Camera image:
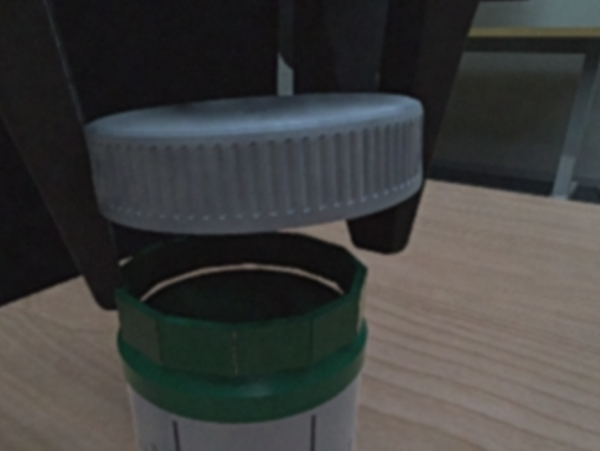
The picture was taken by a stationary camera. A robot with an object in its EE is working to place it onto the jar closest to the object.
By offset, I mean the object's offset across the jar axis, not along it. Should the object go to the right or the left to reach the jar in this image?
The left
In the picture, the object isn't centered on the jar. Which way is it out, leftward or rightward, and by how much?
Rightward, 2.8 mm
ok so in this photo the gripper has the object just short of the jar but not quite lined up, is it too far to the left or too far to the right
too far to the right
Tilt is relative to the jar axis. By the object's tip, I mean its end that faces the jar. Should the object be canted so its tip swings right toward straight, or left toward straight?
Left
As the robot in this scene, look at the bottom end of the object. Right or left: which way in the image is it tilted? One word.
right
